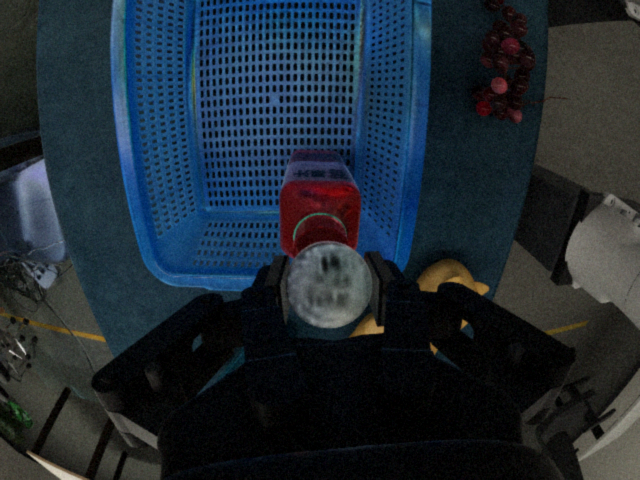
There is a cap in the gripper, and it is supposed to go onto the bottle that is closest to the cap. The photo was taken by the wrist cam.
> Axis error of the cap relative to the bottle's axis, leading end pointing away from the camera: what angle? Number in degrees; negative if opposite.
+26

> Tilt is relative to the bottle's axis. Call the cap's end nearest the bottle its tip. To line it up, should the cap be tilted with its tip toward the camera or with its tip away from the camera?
Tilt it 26° with its tip toward the camera.

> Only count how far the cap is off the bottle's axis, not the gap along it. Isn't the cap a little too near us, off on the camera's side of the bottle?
Yes

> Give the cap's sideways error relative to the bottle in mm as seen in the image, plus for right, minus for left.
+2 mm

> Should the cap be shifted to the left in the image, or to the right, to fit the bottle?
It should be shifted to the left.

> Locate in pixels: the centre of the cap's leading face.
(327, 281)

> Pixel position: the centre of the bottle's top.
(321, 252)

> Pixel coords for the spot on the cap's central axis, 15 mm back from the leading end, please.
(329, 286)

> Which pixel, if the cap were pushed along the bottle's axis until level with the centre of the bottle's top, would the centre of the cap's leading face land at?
(324, 248)

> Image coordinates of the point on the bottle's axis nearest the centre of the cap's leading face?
(323, 285)
